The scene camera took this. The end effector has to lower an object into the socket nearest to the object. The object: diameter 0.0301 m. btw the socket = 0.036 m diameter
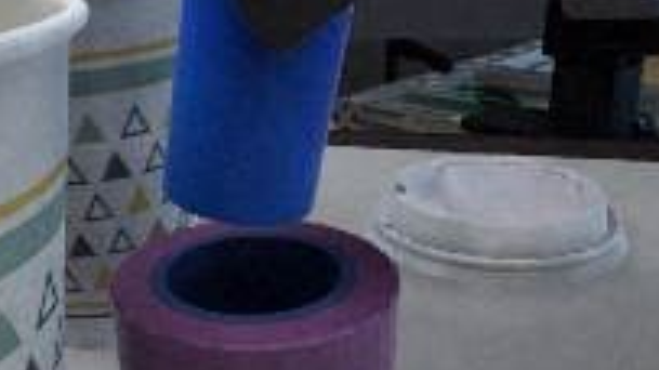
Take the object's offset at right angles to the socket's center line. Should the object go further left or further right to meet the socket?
right
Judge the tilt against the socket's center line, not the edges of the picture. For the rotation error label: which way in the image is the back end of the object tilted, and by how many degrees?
Right, 11°
